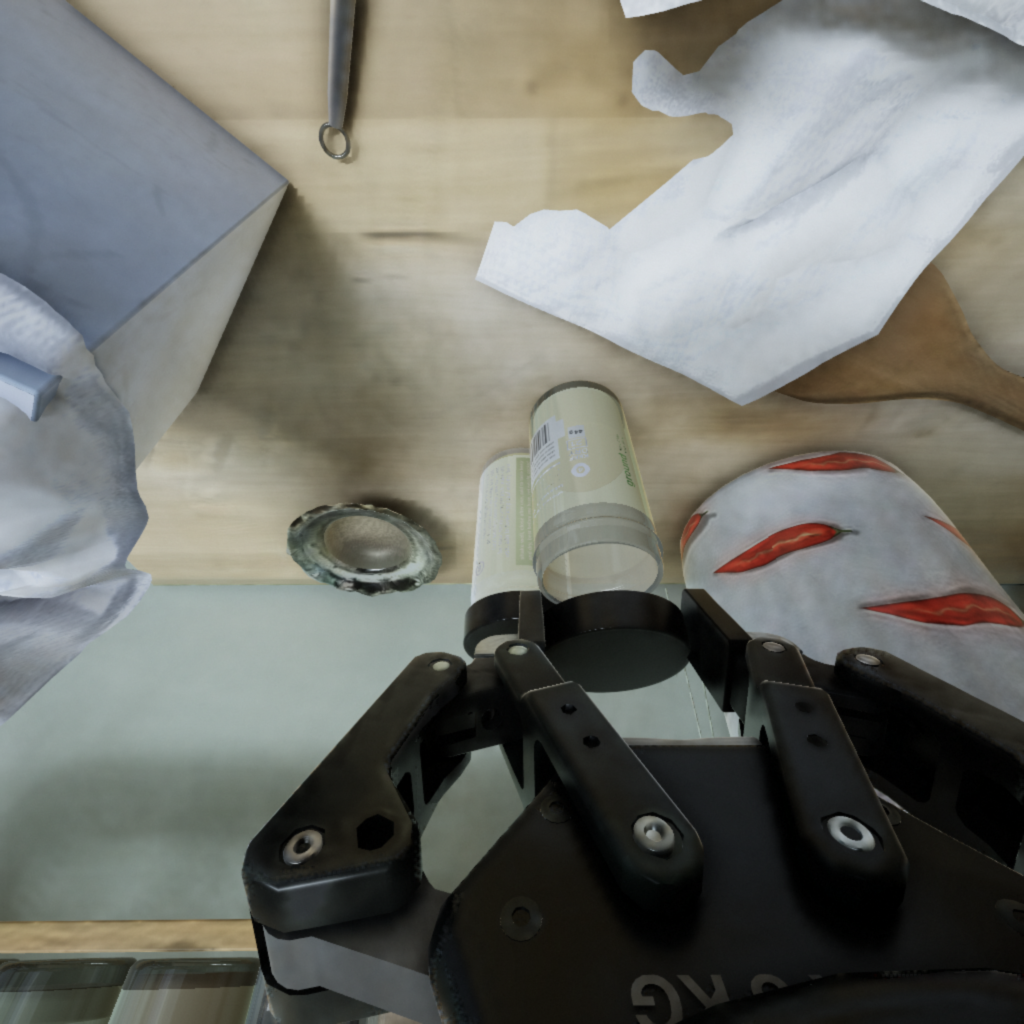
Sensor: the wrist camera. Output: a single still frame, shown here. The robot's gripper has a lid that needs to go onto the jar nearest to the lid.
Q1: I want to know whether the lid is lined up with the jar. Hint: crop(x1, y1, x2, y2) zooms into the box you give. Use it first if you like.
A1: crop(500, 440, 760, 700)
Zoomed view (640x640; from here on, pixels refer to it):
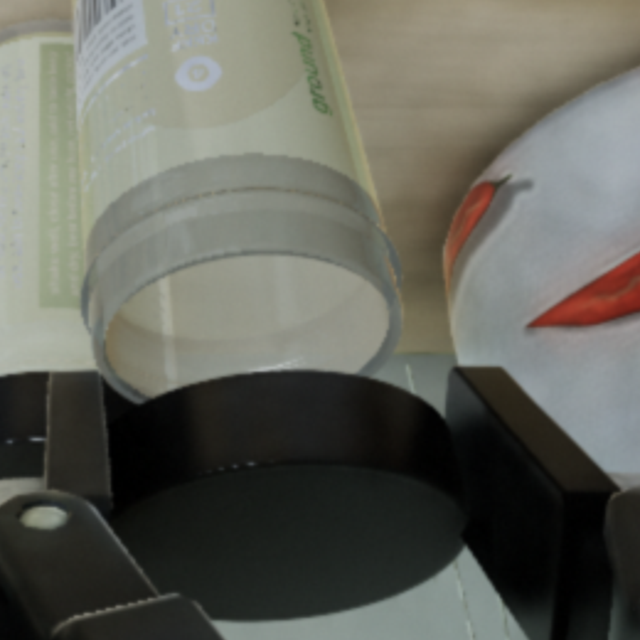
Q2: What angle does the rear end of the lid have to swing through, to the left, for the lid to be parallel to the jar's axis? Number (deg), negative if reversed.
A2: 0.2
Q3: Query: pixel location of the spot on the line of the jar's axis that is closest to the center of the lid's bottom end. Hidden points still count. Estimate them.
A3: (262, 453)
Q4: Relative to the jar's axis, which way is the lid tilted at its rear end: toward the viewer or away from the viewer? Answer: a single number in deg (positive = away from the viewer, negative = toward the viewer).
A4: 0.5
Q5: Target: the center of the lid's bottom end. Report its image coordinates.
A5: (263, 466)
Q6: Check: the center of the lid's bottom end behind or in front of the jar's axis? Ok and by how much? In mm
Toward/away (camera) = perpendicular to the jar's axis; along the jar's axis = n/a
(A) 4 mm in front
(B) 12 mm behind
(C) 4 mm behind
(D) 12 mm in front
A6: C
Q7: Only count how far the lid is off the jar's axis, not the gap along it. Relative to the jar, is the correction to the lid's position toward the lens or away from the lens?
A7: Toward the lens
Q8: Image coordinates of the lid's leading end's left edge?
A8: (84, 485)
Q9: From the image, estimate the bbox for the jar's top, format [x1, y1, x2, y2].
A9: [89, 247, 405, 423]
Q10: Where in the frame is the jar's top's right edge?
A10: (406, 324)
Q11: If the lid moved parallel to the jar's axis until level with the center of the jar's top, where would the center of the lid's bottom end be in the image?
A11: (247, 358)
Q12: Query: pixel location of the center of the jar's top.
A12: (245, 344)
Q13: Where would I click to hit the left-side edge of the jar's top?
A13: (91, 363)
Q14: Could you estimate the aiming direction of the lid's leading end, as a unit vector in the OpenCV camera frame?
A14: [-0.01, -0.75, 0.66]
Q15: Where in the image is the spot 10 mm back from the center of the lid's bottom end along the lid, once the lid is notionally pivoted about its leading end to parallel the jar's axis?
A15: (273, 532)
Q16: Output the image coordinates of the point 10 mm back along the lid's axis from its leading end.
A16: (273, 532)
